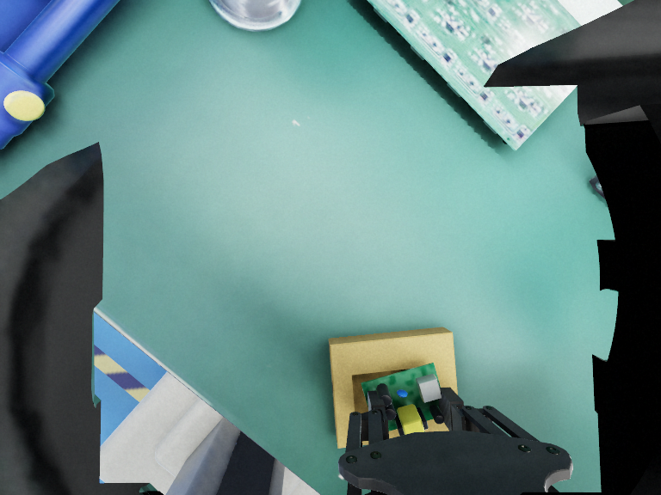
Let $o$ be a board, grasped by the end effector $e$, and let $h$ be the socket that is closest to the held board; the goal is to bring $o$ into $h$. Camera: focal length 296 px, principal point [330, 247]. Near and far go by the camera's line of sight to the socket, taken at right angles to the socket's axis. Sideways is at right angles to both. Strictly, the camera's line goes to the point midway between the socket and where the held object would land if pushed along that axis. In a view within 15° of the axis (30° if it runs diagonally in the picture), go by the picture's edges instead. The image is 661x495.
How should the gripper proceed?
Swing the board's rear end 7° to the right and 2° nearer to the camera, pivoting on its leading end. Twist it 12° clockwise, as seen from its rear end. Move the board 8.3 mm to the left. Then guide it straight in.
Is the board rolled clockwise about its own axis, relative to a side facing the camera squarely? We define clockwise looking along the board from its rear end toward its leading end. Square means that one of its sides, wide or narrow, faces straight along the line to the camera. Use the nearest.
Yes
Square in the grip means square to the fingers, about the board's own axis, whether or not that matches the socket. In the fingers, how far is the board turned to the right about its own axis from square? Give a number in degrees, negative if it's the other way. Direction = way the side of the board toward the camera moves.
-13
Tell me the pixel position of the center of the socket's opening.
[389, 398]
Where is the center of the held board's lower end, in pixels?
[404, 398]
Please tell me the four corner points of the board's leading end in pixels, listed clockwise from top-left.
[360, 382], [433, 362], [447, 413], [376, 433]
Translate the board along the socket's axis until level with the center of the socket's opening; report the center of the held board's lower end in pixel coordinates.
[399, 391]
